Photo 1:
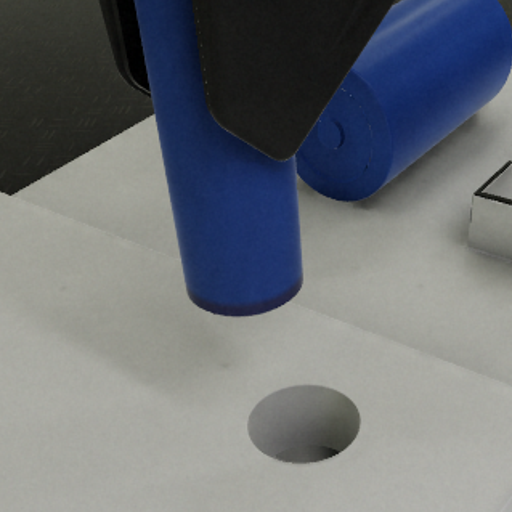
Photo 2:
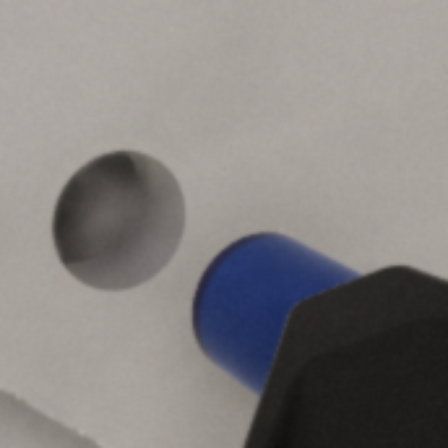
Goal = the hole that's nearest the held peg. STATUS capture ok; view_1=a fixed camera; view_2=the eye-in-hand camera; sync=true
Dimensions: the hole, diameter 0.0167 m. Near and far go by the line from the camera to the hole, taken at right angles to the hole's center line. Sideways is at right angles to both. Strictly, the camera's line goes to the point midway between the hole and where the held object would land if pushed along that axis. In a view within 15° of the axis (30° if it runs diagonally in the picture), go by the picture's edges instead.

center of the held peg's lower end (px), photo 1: (245, 284)
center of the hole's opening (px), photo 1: (303, 421)
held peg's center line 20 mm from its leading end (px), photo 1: (227, 143)
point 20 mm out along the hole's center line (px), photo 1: (294, 313)
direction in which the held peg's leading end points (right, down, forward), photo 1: [0.07, 0.73, 0.68]
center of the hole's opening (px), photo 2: (121, 221)
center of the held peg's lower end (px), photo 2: (256, 303)
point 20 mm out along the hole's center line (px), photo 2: (194, 262)
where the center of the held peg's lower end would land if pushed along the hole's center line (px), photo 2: (172, 254)
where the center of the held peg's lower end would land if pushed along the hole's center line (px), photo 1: (260, 402)
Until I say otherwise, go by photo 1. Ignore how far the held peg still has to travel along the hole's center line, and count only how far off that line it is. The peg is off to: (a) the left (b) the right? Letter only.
a
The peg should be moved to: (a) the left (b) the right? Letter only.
b
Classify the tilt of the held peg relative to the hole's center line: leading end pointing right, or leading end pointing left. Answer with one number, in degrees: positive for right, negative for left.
0
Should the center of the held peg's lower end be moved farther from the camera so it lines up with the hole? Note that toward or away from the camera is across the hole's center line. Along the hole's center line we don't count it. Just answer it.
no
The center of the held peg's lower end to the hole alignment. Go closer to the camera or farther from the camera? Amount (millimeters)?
closer, 5 mm
